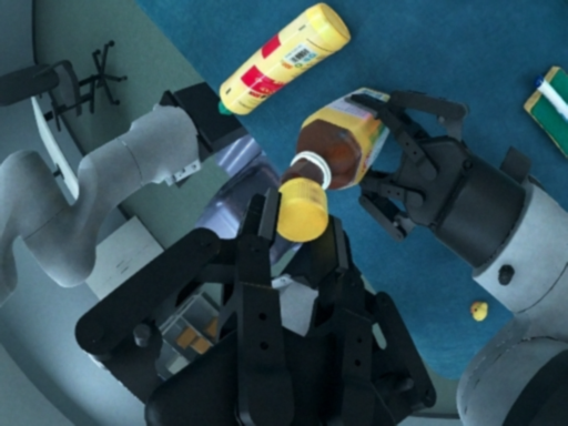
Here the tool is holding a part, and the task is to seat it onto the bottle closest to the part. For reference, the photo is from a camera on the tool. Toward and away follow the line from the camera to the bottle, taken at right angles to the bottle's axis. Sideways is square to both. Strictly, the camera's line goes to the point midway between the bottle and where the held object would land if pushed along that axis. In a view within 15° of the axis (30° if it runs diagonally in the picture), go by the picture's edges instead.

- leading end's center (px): [300, 200]
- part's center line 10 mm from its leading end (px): [300, 211]
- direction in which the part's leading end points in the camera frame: [0.07, -0.63, 0.78]
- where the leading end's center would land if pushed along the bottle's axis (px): [309, 189]
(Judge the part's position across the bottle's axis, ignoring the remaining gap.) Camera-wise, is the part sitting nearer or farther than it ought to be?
nearer
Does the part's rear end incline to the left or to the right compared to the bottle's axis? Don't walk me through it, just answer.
right
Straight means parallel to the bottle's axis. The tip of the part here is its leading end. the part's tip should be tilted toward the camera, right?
yes
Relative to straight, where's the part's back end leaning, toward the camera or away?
It's leaning toward the camera.
